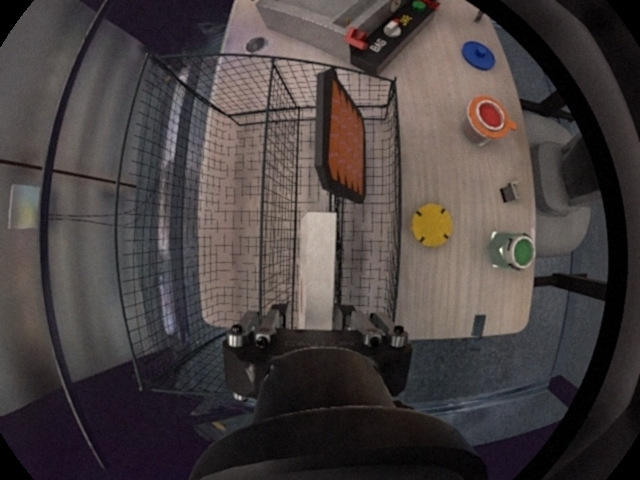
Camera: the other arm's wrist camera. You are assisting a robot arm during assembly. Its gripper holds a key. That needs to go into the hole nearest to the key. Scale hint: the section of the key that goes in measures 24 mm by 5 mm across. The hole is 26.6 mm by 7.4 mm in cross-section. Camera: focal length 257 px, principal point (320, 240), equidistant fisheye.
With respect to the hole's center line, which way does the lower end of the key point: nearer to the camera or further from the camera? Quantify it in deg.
Unclear from this view: somewhere between 30° nearer and 1° nearer. I'd look again from closer, or from another side.
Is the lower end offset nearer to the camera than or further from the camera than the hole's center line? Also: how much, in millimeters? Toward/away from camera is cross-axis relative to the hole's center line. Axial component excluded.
Hard to tell from this view: somewhere between 5 mm nearer and 12 mm further. I'd look again from closer, or from another side.
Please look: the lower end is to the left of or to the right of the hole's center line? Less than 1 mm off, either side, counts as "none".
right
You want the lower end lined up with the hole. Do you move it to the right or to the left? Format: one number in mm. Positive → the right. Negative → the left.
-15
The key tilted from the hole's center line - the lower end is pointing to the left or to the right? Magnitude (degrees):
Can't tell exactly from this view: somewhere between 4° right and 33° right. I'd look again from closer, or from another side.
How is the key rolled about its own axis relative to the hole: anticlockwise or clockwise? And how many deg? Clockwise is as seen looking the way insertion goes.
Unclear from this view: probably between 24° clockwise and 15° anticlockwise. I'd look again from closer, or from another side.
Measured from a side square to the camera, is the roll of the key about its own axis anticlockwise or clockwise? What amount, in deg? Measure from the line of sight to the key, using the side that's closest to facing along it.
Unclear from this view: somewhere between 38° clockwise and 1° anticlockwise. I'd look again from closer, or from another side.
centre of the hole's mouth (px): (427, 3)
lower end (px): (434, 3)
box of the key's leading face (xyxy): [429, 1, 440, 4]
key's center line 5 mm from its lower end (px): (434, 1)
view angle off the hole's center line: 54°
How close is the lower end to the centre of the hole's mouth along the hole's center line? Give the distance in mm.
Hard to tell from this far: roughly 0 to 55 mm. A closer look would help.
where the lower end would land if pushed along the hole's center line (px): (434, 5)
